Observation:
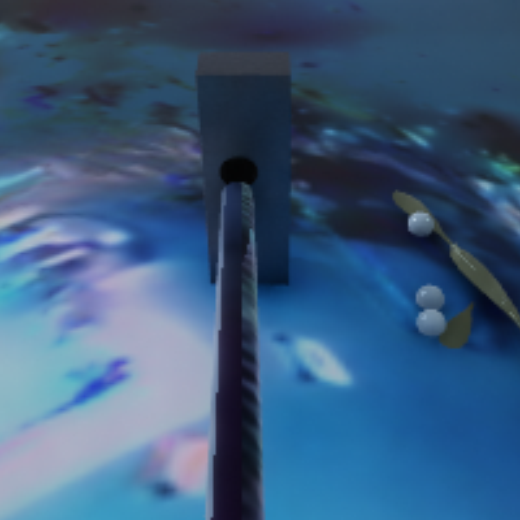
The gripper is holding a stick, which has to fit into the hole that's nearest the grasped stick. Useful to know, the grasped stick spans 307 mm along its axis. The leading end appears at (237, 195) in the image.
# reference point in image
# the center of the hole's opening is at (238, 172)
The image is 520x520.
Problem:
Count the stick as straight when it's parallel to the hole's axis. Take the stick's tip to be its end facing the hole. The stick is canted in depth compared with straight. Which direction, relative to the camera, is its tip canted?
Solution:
Away from the camera
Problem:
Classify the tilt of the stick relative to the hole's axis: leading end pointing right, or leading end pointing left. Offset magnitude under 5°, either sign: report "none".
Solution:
none
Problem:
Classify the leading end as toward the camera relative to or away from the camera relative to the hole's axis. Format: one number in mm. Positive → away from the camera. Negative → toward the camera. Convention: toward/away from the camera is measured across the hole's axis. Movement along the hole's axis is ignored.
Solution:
7.6
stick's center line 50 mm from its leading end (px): (237, 247)
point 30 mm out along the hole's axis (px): (236, 213)
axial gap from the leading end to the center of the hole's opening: 3.6 mm
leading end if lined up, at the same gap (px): (238, 176)
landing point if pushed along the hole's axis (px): (237, 190)
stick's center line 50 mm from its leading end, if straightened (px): (233, 271)
